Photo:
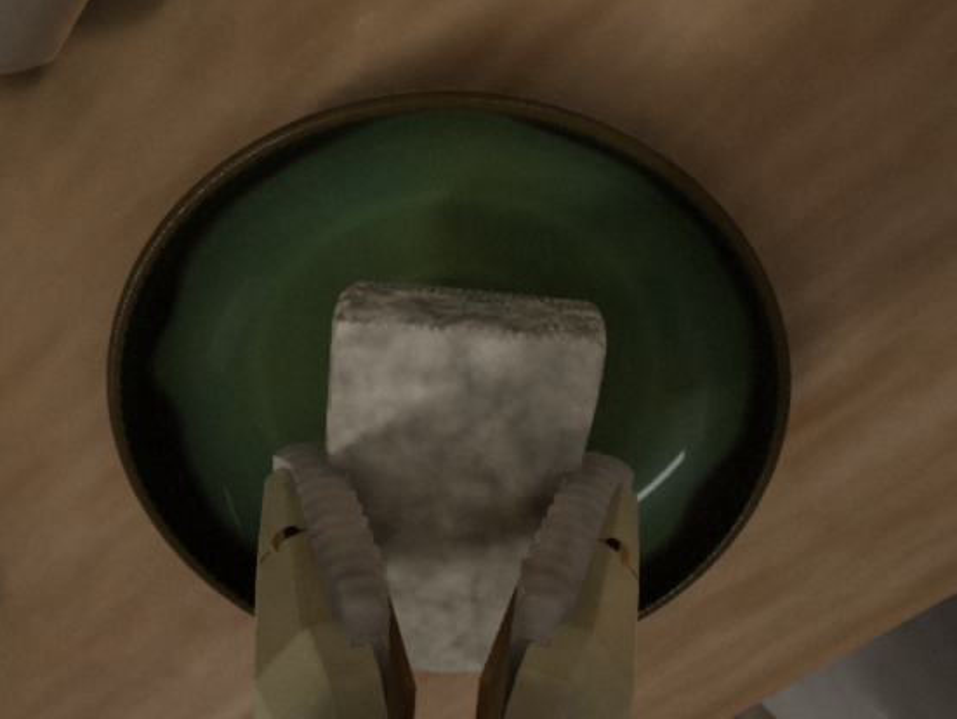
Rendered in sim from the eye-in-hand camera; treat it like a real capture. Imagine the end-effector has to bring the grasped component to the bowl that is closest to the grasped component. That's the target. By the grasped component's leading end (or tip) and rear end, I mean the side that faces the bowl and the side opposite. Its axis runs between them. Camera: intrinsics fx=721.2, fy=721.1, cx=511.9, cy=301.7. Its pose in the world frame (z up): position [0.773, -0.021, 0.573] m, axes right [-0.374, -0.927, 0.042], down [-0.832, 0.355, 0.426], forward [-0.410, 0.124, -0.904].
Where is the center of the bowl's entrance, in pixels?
(457, 436)
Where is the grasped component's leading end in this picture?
(458, 457)
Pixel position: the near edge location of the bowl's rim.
(471, 108)
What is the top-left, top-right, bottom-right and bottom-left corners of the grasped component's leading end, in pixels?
(355, 275), (592, 298), (541, 606), (342, 593)
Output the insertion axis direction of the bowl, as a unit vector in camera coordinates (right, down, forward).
[-0.04, -0.43, 0.90]
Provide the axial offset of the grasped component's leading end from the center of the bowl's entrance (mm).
5
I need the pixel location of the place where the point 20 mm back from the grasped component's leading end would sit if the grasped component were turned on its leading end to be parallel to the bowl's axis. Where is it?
(456, 503)
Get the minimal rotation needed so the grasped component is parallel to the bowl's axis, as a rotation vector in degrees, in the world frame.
[-1, -4, 0]
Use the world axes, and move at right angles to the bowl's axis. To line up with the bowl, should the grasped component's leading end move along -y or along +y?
-y
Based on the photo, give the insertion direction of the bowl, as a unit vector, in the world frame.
[0.00, 0.00, -1.00]
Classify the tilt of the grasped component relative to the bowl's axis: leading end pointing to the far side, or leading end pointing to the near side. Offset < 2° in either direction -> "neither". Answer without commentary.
Far side
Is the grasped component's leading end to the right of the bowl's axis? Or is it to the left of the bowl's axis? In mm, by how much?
0 mm
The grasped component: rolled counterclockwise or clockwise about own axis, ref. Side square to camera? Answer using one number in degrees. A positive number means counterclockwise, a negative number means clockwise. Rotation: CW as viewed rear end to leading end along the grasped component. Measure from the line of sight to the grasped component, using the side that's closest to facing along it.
-2.1
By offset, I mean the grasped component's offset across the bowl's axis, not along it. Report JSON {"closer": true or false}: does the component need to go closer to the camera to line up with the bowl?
{"closer": true}
